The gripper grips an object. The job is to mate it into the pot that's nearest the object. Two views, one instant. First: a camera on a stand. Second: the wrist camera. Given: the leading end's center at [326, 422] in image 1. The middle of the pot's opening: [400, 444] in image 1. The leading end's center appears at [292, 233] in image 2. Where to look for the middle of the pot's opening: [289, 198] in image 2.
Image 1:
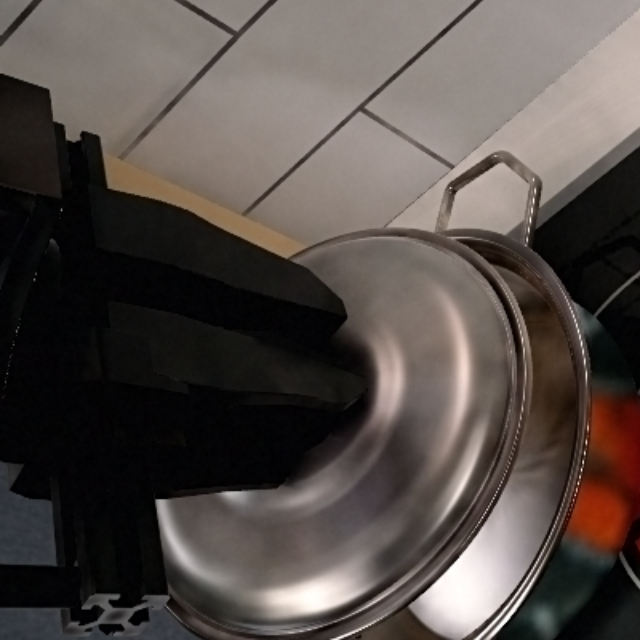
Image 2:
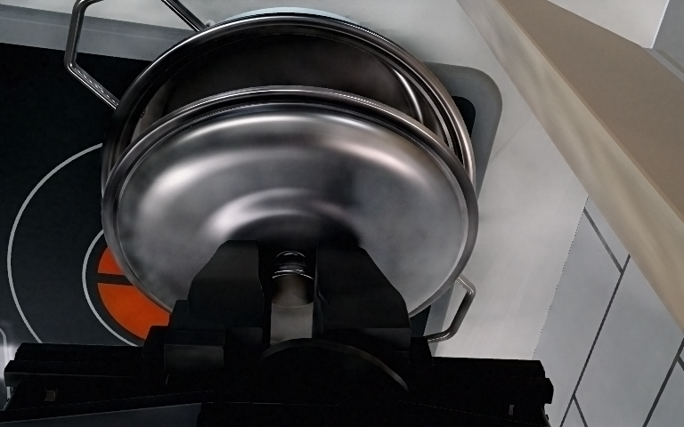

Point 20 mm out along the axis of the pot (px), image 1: [326, 421]
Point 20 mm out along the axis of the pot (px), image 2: [289, 238]
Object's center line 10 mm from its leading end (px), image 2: [291, 264]
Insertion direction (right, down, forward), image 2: [-0.05, -0.50, 0.86]
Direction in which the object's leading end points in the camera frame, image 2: [-0.02, -0.72, 0.70]
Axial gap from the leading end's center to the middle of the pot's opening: 19 mm
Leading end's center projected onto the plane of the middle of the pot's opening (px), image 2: [292, 196]
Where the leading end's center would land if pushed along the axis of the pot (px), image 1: [396, 444]
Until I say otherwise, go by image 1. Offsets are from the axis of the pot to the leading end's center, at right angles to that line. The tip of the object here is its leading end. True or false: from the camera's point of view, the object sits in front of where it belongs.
False
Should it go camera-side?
Yes.
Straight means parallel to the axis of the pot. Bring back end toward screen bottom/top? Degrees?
Toward screen bottom, 11°
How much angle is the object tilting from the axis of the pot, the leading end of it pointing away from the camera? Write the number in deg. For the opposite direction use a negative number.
11
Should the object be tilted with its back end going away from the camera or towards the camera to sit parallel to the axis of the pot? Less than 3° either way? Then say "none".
Away
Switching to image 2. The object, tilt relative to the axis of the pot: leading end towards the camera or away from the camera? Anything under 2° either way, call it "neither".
Towards
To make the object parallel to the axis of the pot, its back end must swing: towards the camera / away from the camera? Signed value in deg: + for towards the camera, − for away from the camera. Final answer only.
16
